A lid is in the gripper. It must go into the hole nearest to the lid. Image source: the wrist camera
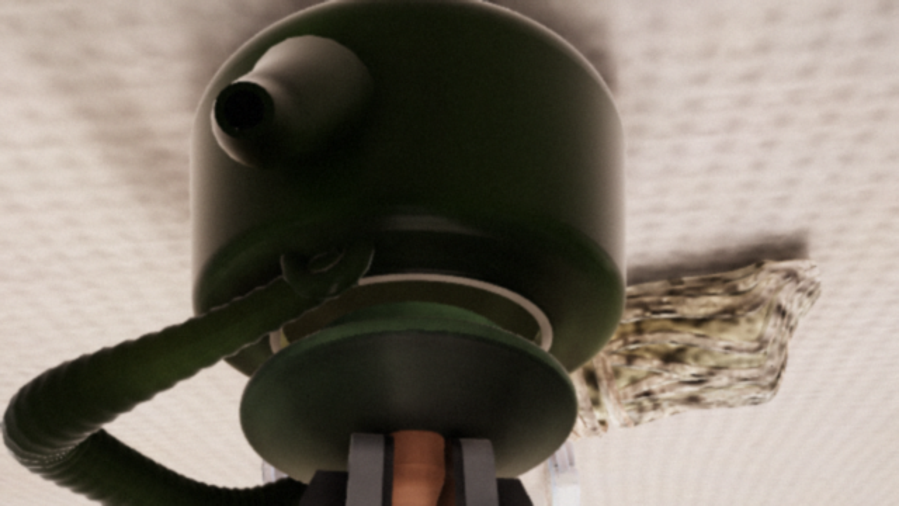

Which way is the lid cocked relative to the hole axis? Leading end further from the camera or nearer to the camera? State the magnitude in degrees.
further, 9°

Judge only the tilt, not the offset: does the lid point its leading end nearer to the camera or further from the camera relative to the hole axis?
further

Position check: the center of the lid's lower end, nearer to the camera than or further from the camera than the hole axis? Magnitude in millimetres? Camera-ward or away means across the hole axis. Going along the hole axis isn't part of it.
nearer, 3 mm

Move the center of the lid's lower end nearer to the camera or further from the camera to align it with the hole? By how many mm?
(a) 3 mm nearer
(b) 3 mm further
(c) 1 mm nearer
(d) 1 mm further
b

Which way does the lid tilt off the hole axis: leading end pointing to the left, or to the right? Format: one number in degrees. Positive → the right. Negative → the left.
0

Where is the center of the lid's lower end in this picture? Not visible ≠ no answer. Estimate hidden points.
[410, 367]

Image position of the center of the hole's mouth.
[412, 347]

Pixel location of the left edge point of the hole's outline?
[281, 349]

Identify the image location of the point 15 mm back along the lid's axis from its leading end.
[411, 438]

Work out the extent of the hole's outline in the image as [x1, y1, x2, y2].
[280, 281, 541, 396]

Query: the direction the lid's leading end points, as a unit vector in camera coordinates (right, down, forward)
[-0.05, -0.74, 0.67]

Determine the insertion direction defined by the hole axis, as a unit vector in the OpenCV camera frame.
[-0.03, -0.83, 0.55]

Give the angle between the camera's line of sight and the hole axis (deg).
64°

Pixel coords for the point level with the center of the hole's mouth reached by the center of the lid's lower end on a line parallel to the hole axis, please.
[410, 341]
